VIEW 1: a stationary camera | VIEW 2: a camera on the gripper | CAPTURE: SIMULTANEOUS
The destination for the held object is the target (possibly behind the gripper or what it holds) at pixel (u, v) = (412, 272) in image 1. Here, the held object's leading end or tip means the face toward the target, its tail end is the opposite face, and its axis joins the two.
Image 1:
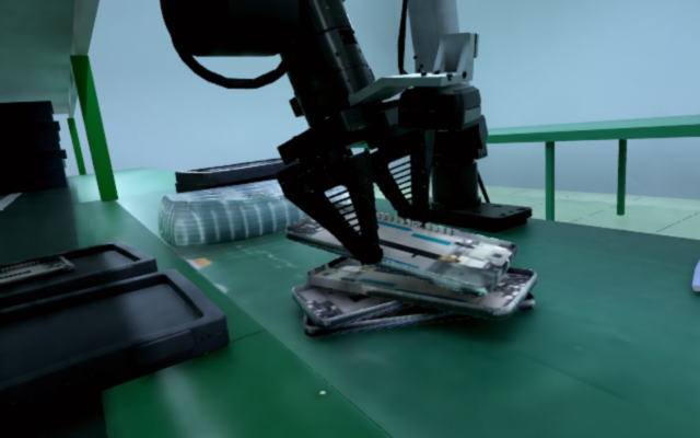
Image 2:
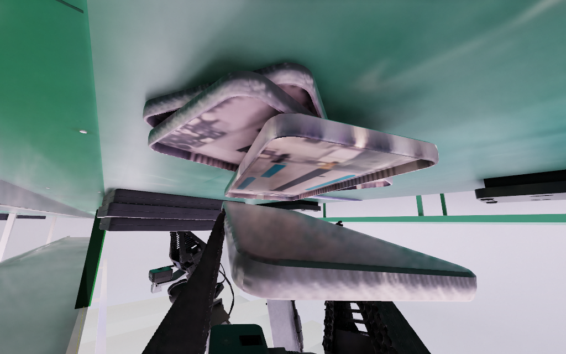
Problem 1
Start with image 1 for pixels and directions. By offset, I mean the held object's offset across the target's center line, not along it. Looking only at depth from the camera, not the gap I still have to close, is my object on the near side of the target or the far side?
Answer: It's on the far side.
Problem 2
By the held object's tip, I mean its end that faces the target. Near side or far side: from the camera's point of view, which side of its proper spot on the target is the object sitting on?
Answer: Far side
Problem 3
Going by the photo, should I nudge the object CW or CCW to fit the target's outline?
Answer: Nudge it 2° CW.
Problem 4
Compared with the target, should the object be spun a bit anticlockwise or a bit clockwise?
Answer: clockwise
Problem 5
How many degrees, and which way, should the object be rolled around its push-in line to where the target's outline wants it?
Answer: 2° clockwise.
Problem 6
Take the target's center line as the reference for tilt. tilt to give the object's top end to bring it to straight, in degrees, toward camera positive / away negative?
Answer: -10°
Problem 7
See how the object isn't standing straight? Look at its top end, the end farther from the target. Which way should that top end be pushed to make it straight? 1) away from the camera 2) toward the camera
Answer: 1
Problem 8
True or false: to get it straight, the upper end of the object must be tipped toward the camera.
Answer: False
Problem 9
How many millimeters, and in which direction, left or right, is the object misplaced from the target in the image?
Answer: 12.3 mm, left
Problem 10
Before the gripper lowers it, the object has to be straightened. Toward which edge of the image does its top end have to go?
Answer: Left
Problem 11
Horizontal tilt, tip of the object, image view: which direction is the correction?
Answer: Right
